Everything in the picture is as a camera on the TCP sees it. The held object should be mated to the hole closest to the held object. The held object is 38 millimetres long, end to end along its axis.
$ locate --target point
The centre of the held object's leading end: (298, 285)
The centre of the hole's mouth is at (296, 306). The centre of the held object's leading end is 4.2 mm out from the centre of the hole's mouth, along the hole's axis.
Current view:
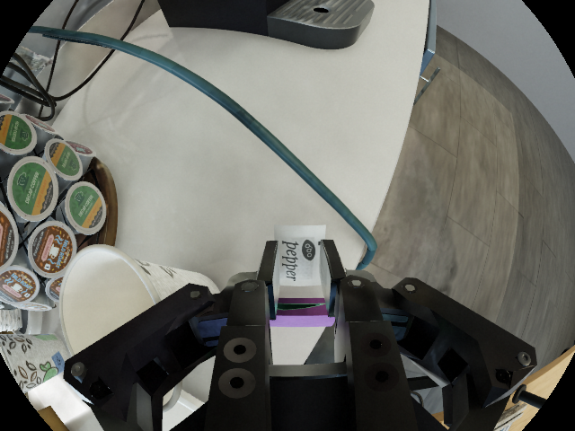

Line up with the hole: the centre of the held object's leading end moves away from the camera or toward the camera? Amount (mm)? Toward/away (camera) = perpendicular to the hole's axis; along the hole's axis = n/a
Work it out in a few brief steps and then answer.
Leading end at (298, 285), hole at (296, 306)
Gap along the axis ≈ 4.2 mm
Pushed straight in, it lands at (298, 288)
Its miss has a component of 18.4 px away from the camera
Scale that way ≈ 1.54 px/mm
Offset = 18.4 / 1.54 = 11.9 mm
Final answer: toward, 11.9 mm
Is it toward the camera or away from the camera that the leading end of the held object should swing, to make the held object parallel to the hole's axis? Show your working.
If it were straight, the held object would be seen about 26° from end-on
It's seen about 53° from end-on
Its back end leans 53 - 26 = 27° away from the camera, so its leading end points toward the camera
Final answer: away
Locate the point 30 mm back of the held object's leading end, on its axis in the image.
(299, 239)
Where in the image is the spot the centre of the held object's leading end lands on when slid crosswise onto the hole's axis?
(296, 304)
